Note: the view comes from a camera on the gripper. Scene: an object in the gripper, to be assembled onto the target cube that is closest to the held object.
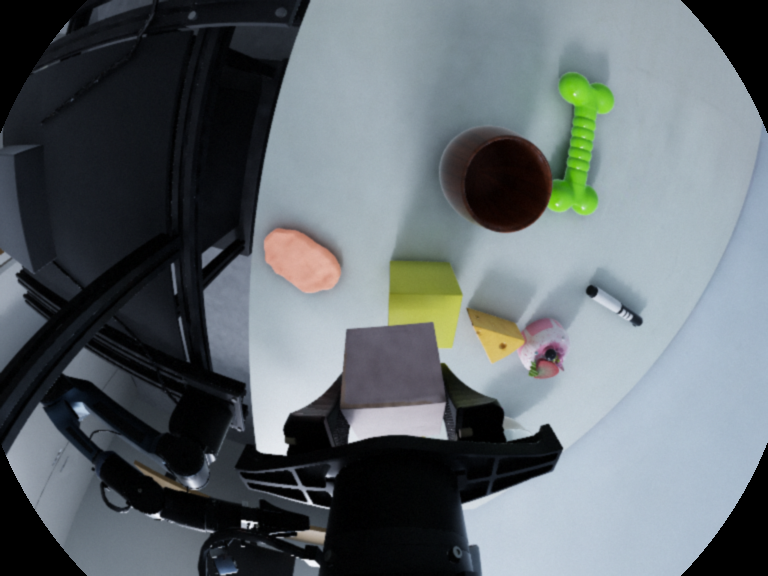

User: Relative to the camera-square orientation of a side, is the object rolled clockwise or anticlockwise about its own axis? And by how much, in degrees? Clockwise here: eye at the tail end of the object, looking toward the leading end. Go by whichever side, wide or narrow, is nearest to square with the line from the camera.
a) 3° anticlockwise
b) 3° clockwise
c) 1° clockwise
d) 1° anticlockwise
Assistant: a
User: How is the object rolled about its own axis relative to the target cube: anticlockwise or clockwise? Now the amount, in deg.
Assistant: Anticlockwise, 7°
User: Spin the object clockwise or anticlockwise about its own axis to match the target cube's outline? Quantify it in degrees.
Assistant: Clockwise, 7°
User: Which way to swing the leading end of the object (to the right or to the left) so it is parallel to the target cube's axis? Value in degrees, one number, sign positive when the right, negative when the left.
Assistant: 1
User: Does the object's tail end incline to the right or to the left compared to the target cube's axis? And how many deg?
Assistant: Right, 1°
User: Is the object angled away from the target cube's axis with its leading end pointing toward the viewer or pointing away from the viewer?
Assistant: Toward
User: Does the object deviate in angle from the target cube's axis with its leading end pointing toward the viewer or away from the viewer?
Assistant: Toward
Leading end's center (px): [393, 350]
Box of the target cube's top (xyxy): [387, 292, 463, 349]
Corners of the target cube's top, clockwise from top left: [388, 292], [463, 294], [452, 349], [387, 348]
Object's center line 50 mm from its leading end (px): [395, 411]
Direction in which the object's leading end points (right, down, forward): [-0.02, -0.67, 0.74]
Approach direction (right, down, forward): [0.02, -0.51, 0.86]
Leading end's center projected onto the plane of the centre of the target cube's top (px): [392, 323]
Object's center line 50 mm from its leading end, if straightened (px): [393, 404]
